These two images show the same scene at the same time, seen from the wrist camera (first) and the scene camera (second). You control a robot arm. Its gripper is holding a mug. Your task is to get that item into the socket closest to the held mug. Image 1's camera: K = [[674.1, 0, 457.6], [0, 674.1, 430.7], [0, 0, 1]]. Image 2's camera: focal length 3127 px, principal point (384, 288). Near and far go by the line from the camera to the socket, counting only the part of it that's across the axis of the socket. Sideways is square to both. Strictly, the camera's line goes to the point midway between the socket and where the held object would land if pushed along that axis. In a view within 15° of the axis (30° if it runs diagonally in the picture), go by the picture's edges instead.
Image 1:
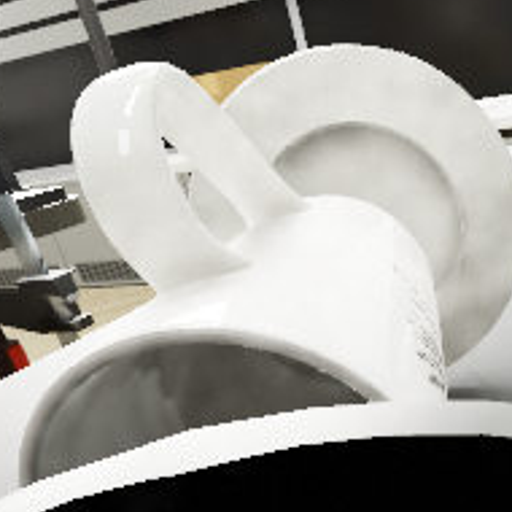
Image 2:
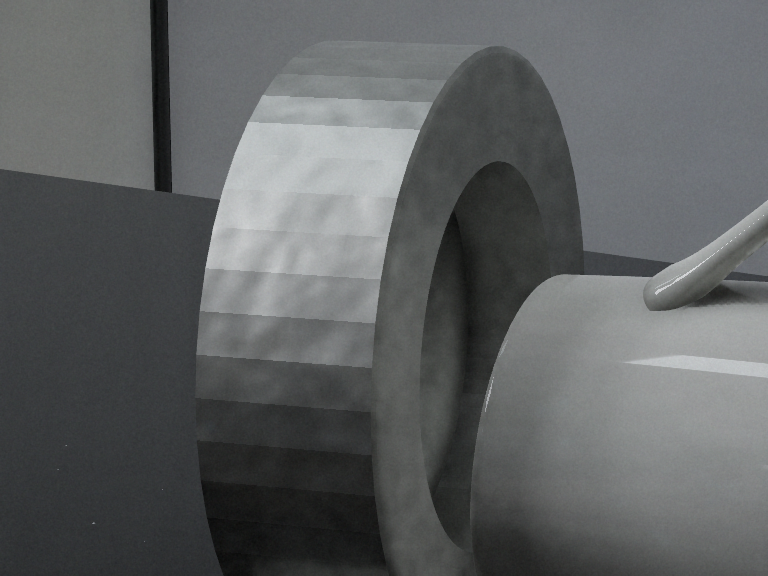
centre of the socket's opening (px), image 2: (489, 356)
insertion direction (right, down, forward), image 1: [-0.03, -0.48, 0.88]
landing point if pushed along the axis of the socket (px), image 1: (342, 283)
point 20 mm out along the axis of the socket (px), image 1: (354, 250)
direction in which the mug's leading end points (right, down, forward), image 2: [-0.91, -0.12, 0.40]

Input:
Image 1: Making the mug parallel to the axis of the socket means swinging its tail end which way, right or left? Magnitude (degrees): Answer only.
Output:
right, 0.5°

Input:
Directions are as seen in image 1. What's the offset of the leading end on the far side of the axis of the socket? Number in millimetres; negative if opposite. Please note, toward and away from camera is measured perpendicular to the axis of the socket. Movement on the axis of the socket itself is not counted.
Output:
18.5

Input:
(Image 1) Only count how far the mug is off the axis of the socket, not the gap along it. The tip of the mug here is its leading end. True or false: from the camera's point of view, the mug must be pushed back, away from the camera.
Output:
False
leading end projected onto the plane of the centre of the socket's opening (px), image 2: (472, 445)

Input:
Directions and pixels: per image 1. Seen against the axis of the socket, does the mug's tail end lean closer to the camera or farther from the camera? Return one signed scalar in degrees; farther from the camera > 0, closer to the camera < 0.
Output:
4.0
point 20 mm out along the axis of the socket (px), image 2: (587, 363)
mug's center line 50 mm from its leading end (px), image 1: (312, 355)
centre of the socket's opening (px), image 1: (359, 237)
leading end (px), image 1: (338, 294)
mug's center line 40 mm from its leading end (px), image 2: (736, 481)
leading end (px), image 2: (538, 451)

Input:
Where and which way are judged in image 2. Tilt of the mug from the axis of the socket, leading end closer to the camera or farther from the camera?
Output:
farther
